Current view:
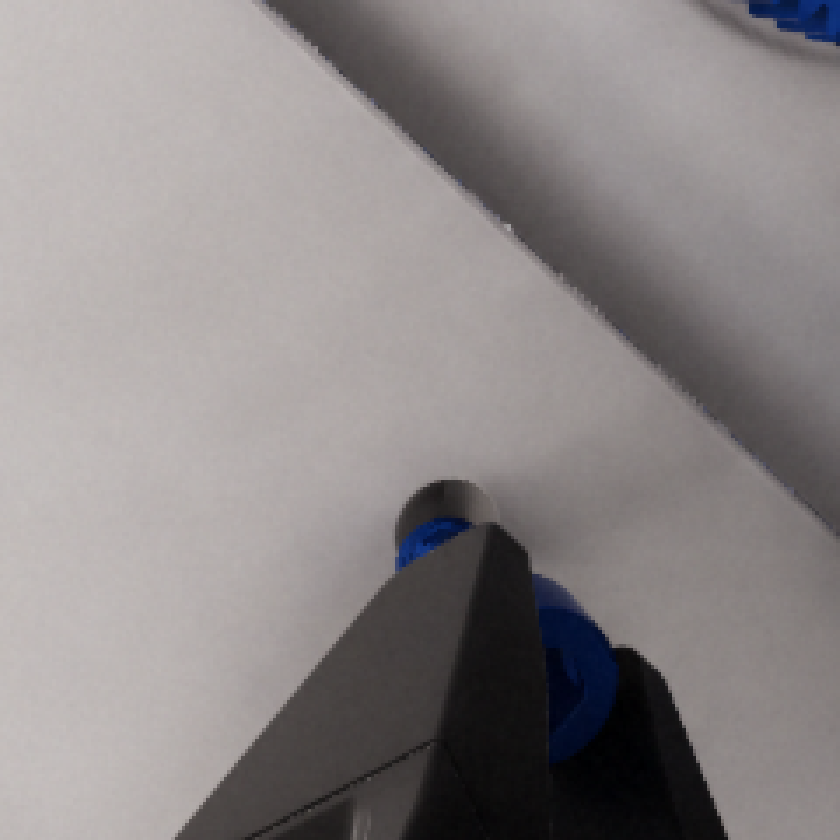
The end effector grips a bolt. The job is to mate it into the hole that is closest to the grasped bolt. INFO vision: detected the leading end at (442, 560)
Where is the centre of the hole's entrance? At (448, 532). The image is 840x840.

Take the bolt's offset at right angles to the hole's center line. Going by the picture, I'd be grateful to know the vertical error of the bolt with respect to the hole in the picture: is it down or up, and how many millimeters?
Down, 1.8 mm
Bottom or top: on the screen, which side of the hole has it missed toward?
bottom
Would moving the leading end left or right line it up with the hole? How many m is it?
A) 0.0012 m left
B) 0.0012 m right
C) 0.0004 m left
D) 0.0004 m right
B
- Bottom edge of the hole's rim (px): (448, 583)
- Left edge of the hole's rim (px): (397, 536)
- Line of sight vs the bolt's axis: 24.3°
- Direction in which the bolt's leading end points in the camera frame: [-0.25, -0.24, 0.94]
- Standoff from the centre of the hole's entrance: 0.0021 m
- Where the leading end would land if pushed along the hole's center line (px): (434, 553)
